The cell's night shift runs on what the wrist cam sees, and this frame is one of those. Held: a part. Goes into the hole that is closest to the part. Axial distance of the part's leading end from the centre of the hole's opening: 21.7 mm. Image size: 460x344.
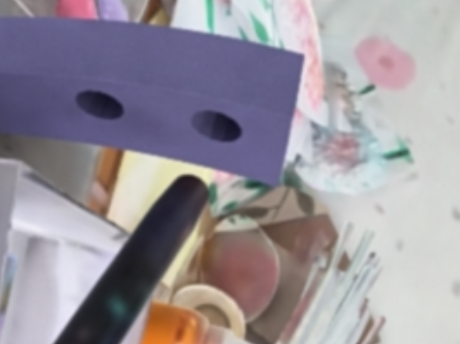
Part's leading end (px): (196, 184)
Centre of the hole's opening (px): (216, 126)
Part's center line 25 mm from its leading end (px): (149, 251)
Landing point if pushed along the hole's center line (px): (215, 118)
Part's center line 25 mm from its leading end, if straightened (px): (168, 272)
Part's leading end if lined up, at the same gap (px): (197, 191)

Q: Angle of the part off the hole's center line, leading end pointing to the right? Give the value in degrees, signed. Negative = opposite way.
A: +13

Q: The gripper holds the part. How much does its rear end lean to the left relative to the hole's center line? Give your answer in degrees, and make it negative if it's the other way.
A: +13

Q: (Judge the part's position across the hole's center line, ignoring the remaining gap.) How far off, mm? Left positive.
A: 0.8 mm

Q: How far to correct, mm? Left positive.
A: -0.8 mm

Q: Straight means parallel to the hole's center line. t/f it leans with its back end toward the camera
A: true

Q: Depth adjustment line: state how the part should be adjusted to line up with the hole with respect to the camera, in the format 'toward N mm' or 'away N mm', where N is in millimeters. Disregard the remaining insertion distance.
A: away 3.9 mm

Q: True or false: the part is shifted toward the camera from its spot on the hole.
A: True
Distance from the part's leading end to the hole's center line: 4.0 mm
